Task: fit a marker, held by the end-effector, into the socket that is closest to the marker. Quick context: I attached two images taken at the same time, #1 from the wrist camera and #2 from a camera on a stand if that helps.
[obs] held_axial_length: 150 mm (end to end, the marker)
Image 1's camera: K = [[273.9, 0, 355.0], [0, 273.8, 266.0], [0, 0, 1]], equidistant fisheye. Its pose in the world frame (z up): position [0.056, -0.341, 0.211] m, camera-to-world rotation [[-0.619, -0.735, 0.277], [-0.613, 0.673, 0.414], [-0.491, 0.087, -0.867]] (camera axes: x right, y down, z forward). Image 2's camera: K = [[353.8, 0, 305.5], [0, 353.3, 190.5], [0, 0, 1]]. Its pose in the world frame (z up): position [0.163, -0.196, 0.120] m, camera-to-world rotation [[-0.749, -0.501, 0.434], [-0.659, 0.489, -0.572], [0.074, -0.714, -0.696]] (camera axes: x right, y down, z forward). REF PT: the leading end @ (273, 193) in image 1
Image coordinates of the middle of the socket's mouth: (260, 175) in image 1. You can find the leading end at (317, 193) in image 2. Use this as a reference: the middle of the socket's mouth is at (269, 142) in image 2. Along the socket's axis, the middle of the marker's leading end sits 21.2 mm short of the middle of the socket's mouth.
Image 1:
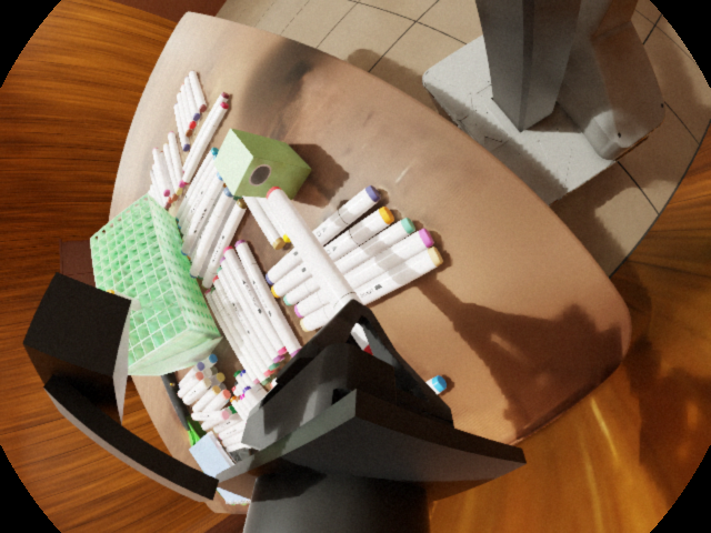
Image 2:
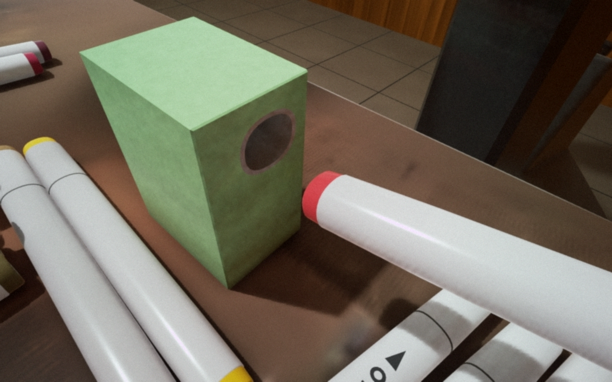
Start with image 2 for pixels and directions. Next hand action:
Swing the marker's back end 9° down in the image and 7° farther from the camera, pivoting on its leading end. Shift the marker 4.8 mm up in the image and 1.3 mm closer to the camera. Then guide it straight in.
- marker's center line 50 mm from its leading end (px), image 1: (298, 231)
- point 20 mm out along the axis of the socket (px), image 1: (270, 189)
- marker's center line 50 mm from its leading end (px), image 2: (520, 281)
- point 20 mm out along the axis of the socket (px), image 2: (322, 175)
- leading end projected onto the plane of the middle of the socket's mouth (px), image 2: (263, 157)
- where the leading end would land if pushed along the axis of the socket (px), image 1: (262, 178)
